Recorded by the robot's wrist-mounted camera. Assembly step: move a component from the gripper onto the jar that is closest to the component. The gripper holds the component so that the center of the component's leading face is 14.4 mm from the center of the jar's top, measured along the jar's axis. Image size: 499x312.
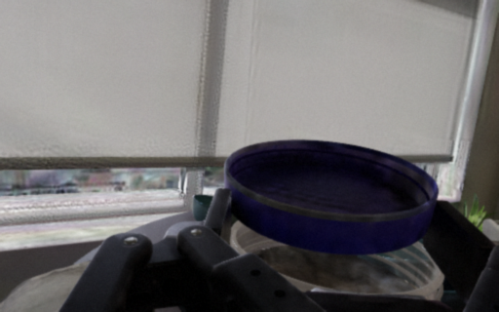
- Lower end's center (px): (322, 201)
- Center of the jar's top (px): (331, 240)
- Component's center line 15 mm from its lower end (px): (326, 170)
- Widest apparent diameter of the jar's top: 218 px
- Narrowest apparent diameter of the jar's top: 78 px
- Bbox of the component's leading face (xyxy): [225, 167, 428, 256]
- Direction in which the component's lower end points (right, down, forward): [-0.05, 0.95, 0.31]
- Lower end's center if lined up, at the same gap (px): (336, 209)
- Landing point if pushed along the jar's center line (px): (318, 230)
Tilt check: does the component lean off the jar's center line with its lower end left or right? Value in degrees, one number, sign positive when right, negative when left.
1
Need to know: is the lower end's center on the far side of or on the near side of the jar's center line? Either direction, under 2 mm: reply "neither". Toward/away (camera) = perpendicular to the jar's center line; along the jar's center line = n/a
Far side
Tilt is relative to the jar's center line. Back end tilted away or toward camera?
toward
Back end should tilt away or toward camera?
away
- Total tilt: 9 deg
